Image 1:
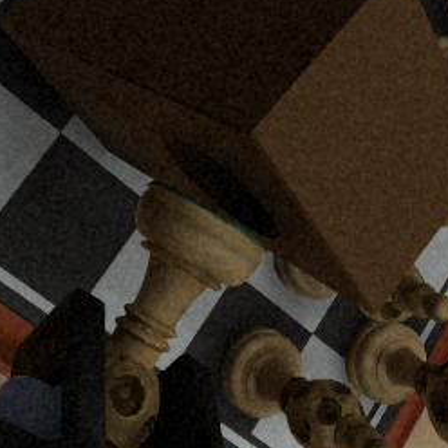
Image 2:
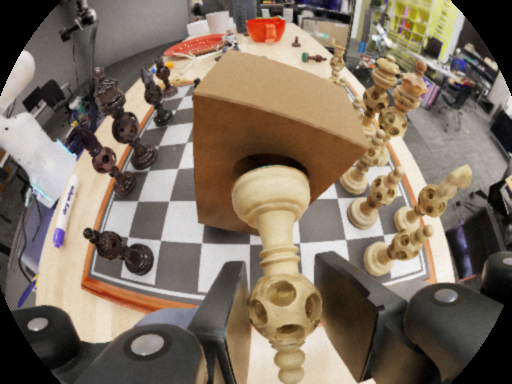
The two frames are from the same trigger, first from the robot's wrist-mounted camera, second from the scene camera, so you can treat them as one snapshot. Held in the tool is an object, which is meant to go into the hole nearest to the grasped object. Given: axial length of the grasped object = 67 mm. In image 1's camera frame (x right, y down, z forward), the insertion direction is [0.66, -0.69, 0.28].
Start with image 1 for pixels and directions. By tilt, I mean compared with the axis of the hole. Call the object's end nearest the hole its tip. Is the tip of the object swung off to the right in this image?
No.

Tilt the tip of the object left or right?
Right

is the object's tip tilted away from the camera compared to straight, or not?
no

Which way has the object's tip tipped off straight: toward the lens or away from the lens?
Toward the lens, by 4°.

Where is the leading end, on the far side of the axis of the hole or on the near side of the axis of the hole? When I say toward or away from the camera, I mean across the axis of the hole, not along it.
Near side

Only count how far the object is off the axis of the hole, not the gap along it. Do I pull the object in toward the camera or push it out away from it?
Push it out away from the camera, 4 mm.

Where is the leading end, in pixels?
[208, 213]

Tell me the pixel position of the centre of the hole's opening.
[218, 186]

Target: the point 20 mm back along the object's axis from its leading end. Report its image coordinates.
[161, 299]

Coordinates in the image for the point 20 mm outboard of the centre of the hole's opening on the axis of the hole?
[157, 256]

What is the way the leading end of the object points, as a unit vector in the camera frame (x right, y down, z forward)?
[0.50, -0.83, 0.25]

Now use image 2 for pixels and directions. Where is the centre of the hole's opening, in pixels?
[270, 181]

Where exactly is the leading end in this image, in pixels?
[270, 189]

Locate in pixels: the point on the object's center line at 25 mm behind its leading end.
[279, 254]

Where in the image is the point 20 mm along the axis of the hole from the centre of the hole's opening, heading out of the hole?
[265, 226]

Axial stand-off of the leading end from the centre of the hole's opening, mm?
7 mm

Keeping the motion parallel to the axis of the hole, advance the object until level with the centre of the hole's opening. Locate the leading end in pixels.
[271, 175]

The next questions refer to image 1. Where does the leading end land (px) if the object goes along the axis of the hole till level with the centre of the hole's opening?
[228, 190]
